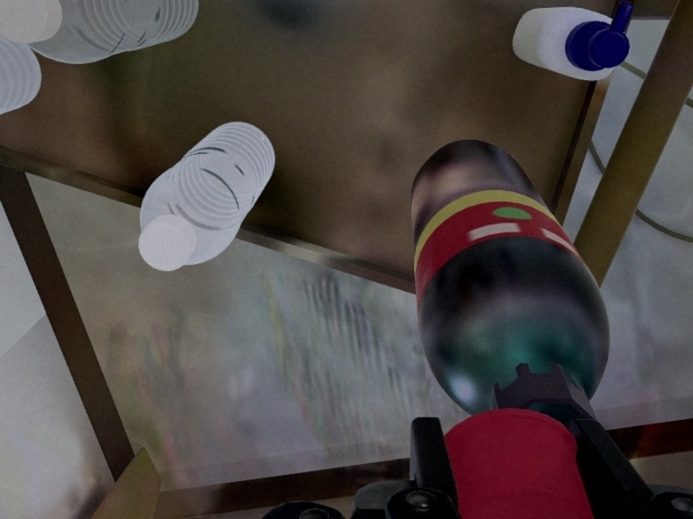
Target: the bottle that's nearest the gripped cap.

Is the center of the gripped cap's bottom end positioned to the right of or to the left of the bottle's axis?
left

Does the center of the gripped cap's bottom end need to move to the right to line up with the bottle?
yes

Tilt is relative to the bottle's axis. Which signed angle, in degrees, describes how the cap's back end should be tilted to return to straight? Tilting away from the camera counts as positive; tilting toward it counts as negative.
-8.9°

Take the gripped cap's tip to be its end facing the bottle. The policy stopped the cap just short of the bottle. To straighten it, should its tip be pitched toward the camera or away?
Its tip should be pitched away from the camera.

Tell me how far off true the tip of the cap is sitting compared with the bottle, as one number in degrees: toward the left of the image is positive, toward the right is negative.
-2.1°

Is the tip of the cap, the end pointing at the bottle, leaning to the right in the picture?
Yes

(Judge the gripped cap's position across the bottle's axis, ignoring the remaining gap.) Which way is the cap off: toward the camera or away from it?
Toward the camera, 11.9 mm.

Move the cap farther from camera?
Yes
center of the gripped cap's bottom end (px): (504, 461)
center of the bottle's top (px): (548, 438)
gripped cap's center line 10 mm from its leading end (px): (512, 496)
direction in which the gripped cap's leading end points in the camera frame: [0.04, -0.51, 0.86]
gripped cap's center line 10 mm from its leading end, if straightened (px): (512, 490)
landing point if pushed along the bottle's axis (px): (493, 412)
